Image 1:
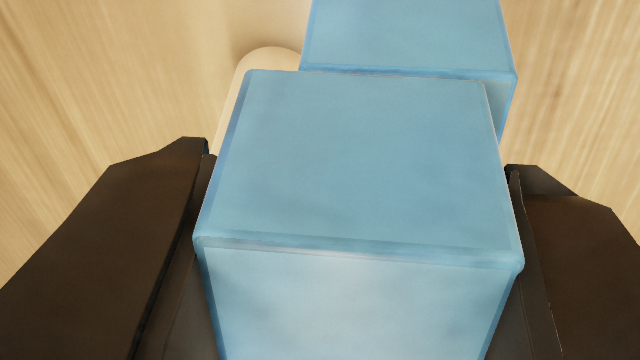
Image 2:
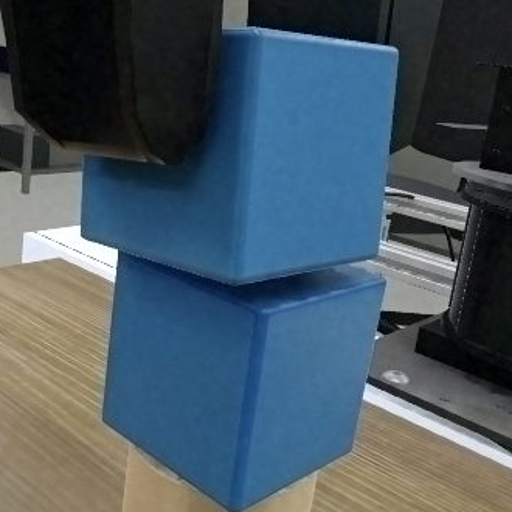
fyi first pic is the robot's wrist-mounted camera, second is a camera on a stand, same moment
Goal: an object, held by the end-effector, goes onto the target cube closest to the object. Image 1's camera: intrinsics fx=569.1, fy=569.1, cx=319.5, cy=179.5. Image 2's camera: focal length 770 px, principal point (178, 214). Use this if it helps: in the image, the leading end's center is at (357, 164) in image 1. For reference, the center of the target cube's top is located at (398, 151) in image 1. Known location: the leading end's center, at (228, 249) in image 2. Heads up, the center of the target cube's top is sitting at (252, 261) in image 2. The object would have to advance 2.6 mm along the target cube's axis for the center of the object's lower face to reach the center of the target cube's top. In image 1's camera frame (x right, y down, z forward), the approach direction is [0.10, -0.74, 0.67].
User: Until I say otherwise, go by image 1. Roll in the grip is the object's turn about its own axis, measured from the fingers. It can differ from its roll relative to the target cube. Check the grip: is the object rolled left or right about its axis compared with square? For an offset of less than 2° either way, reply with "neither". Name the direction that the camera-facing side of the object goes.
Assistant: neither
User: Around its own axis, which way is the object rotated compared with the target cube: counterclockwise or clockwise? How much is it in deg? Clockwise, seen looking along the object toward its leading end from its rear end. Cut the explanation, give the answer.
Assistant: Clockwise, 1°
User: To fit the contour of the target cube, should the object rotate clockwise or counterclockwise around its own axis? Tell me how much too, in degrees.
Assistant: Counterclockwise, 1°
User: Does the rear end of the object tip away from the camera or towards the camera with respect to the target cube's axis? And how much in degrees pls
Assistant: Towards, 5°
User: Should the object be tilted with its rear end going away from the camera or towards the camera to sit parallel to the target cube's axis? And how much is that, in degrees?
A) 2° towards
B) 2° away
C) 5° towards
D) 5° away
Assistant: D
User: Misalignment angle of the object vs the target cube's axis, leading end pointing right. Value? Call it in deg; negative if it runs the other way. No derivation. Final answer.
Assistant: -1
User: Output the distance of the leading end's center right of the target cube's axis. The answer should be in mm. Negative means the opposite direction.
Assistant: -6
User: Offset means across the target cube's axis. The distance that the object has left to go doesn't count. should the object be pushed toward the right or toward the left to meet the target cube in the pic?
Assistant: toward the right
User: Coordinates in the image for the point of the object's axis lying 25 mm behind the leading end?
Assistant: (349, 313)
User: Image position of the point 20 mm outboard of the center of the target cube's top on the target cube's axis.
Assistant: (398, 269)
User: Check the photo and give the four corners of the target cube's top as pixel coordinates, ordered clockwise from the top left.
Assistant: (295, 65), (523, 74), (480, 220), (305, 209)
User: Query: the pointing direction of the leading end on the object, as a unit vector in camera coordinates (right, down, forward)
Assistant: [0.08, -0.68, 0.73]
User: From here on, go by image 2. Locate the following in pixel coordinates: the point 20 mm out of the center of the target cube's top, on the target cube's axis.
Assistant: (270, 124)
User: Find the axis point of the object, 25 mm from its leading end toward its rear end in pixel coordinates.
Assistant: (240, 66)
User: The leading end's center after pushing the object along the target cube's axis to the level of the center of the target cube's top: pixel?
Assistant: (225, 267)
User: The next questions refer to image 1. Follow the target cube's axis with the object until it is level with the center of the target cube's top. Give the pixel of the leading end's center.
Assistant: (358, 151)
